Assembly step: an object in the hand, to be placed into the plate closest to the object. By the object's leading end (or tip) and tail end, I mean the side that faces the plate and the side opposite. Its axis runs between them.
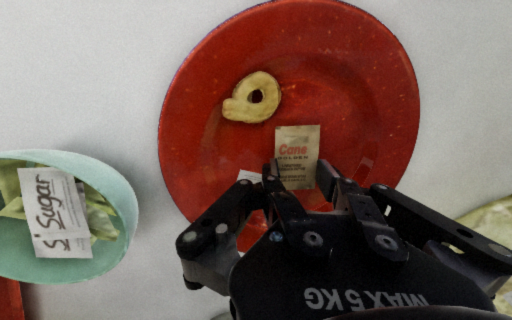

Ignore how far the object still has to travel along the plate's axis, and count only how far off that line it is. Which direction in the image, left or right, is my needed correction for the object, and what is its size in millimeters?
Right, 5.4 mm
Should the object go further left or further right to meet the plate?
right
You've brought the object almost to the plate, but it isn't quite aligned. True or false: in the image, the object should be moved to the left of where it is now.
False
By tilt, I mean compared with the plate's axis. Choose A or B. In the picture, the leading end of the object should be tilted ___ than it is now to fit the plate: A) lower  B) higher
B
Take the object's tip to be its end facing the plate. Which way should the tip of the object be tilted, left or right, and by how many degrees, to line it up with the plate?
Left, 11 degrees
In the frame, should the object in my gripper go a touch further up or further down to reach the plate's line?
down
